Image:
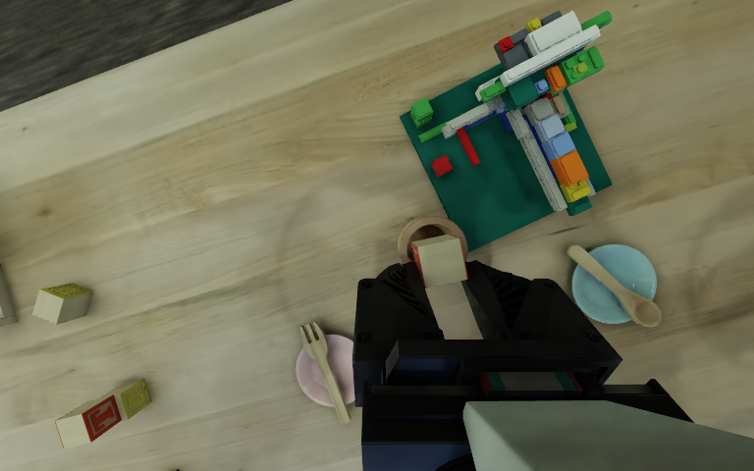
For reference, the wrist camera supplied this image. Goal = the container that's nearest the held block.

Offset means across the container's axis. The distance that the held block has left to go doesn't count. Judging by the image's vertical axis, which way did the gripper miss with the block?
Down
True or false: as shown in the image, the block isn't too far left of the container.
False
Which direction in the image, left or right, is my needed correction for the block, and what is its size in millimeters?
Right, 3 mm
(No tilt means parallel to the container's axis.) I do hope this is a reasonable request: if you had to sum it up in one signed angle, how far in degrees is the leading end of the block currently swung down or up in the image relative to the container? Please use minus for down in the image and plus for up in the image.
+2.6°
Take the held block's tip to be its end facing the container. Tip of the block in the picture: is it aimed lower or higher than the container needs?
higher
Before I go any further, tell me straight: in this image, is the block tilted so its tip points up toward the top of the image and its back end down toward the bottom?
Yes
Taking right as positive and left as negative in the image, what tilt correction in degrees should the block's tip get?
3.5°
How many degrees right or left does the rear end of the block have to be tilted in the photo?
3.5° left.
